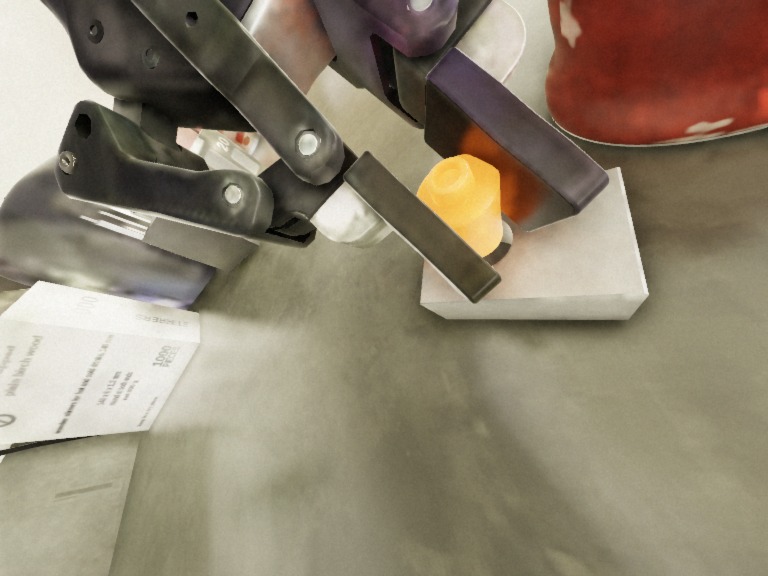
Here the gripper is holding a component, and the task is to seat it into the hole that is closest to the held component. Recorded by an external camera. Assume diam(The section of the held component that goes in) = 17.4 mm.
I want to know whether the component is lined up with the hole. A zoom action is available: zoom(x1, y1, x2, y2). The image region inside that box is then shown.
zoom(380, 150, 540, 310)
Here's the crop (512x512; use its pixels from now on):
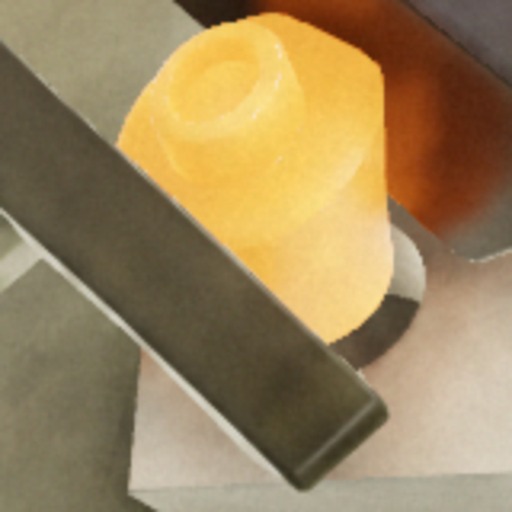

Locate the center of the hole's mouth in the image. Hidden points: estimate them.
x=319, y=297

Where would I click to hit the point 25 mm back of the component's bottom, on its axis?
x=226, y=111

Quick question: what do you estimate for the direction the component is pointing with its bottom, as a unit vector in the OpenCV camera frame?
[0.53, 0.24, 0.81]

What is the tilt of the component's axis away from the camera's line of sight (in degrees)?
29°

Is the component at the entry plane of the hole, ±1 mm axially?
no

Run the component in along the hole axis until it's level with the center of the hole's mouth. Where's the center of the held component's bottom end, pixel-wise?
x=316, y=297

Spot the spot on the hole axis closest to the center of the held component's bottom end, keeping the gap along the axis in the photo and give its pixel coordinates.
x=304, y=273

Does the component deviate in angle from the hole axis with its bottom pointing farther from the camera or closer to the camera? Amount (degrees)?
farther, 7°

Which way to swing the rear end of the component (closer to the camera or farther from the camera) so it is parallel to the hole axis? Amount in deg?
farther, 7°

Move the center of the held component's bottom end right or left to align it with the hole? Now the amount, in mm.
0 mm

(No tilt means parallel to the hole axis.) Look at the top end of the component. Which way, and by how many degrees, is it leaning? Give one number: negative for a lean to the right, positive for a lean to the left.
-3°

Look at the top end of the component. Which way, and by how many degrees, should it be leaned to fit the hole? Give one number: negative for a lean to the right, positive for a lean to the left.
+3°
